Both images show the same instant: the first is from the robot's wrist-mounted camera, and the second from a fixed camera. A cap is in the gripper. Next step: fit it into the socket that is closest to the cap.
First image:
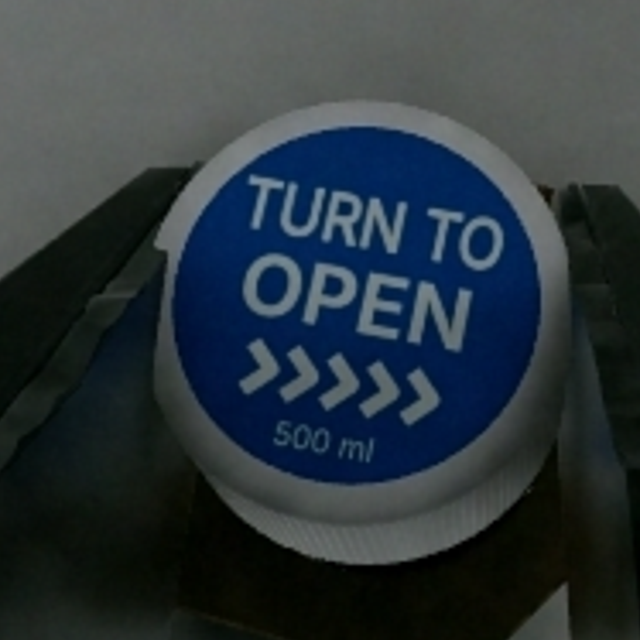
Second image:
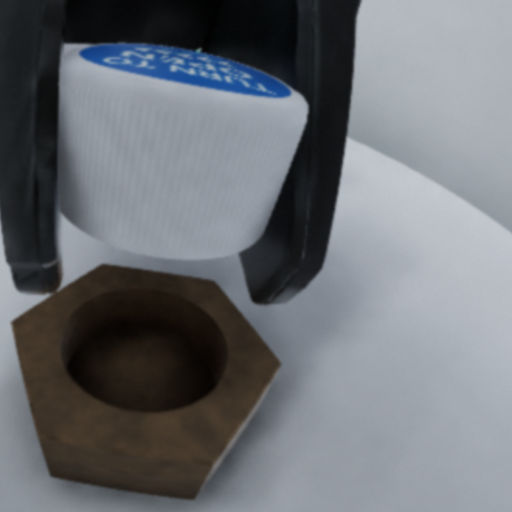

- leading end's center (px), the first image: (372, 363)
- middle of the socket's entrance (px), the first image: (383, 396)
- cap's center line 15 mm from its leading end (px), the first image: (359, 311)
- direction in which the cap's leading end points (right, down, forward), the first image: [0.02, 0.38, 0.93]
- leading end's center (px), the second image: (162, 191)
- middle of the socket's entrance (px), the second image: (144, 340)
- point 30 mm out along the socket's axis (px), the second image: (163, 188)
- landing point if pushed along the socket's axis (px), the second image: (144, 339)
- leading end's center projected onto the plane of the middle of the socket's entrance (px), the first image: (384, 400)
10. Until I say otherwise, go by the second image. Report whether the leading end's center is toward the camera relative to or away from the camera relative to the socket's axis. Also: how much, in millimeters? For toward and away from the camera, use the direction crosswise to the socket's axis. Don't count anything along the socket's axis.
away, 0.4 mm
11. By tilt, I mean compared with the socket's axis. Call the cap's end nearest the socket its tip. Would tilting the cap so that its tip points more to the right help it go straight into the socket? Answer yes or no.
yes
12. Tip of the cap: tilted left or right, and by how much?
Left by 3°
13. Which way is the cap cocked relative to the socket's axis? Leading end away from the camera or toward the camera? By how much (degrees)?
away, 6°
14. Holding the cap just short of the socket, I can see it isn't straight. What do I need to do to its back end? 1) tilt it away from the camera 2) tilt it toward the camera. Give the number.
1
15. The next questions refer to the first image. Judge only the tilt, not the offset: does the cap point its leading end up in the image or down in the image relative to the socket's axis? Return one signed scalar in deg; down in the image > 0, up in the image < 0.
+7
